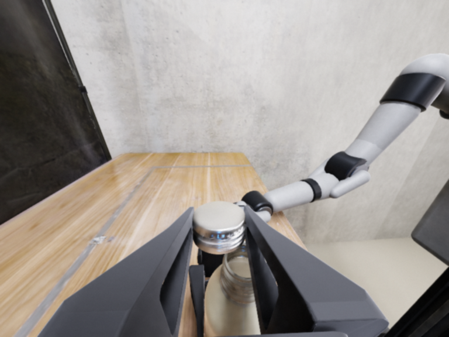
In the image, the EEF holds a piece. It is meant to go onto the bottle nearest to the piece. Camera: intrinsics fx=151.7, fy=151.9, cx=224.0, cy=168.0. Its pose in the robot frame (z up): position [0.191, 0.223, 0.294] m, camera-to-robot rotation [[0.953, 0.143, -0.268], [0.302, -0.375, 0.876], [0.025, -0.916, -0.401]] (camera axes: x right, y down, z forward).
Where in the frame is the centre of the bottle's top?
(245, 257)
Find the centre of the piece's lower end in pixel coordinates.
(219, 233)
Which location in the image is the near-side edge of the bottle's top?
(245, 280)
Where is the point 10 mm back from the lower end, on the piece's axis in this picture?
(219, 221)
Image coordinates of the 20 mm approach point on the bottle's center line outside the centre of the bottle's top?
(247, 239)
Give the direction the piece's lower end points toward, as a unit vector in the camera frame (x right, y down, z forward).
[-0.01, 0.96, 0.27]
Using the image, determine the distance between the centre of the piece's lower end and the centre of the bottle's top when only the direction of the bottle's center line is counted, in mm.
22.4
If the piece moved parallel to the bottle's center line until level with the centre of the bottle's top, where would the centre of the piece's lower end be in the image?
(218, 254)
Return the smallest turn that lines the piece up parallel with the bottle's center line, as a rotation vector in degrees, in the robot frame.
[7, 3, 0]
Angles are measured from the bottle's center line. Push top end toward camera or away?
toward
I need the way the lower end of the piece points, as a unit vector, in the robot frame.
[0.05, -0.12, -0.99]
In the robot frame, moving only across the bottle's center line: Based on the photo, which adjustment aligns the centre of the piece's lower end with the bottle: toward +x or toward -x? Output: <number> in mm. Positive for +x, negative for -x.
20.6
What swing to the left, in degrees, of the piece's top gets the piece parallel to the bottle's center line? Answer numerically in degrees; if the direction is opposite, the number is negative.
-2
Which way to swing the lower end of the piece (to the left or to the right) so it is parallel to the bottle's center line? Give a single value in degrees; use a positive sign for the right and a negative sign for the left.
-2
